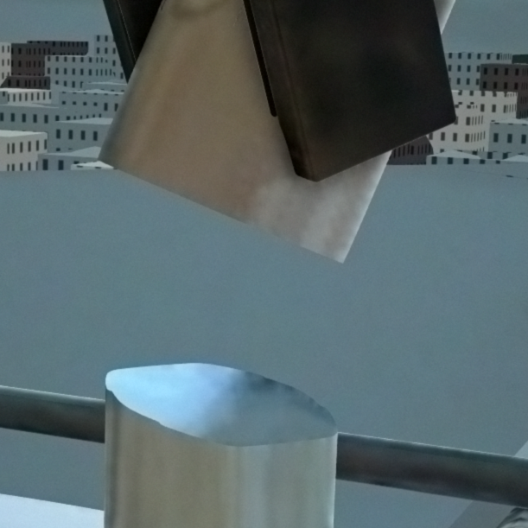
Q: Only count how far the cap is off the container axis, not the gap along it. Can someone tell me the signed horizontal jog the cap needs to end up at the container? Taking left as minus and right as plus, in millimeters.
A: +1.1 mm
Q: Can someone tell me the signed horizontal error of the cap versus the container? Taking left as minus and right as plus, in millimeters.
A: -1.1 mm
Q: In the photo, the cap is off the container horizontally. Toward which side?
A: The left side
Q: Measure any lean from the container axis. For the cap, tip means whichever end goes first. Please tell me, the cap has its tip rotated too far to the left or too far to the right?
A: Too far to the left.
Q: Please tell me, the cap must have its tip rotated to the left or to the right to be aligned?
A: To the right.
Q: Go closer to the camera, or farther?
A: Closer.
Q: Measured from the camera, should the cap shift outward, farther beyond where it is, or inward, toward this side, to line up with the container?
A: Inward
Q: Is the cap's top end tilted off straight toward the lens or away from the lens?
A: Away from the lens, 6 degrees.
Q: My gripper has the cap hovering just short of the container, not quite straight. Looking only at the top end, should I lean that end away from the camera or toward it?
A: Toward the camera.
